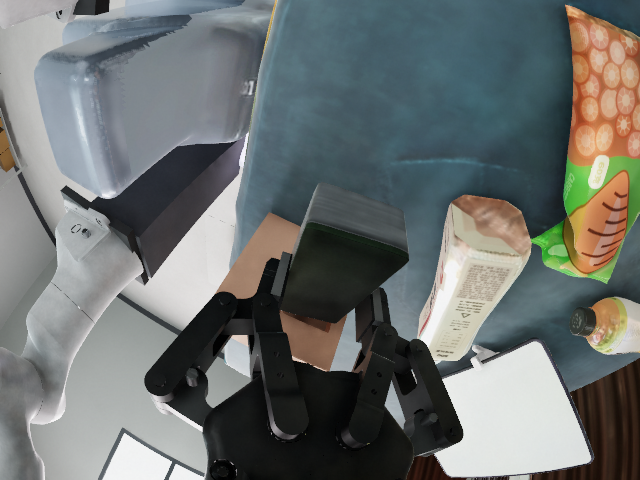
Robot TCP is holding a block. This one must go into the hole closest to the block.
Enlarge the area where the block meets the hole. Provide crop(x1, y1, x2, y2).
crop(210, 160, 470, 420)
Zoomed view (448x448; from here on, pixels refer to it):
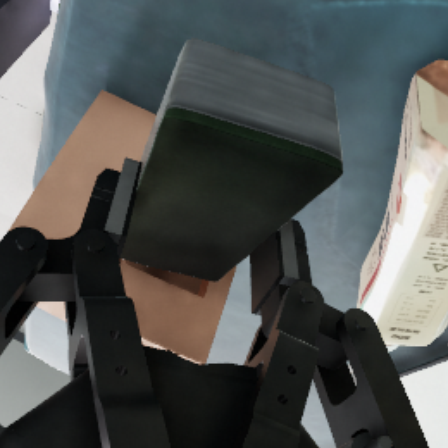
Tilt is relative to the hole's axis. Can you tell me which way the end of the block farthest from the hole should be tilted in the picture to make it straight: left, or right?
Right
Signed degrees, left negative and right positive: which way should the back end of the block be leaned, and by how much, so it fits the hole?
+4°
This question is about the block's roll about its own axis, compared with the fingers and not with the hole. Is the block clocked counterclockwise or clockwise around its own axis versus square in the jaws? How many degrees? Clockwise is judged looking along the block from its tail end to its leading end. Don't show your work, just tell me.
1 degree clockwise
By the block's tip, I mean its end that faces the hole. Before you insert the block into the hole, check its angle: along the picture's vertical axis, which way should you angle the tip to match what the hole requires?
Down
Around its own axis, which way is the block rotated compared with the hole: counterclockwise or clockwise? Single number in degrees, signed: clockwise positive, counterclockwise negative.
-10
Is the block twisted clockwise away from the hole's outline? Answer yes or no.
No
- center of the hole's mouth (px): (164, 248)
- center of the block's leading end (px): (170, 241)
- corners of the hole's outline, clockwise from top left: (127, 199), (221, 244), (203, 299), (101, 251)
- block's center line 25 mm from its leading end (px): (184, 221)
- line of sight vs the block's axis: 23 degrees
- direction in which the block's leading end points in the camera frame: [-0.26, 0.51, 0.82]
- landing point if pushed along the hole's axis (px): (165, 248)
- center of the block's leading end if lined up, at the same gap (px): (169, 241)
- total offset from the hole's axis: 0.7 mm
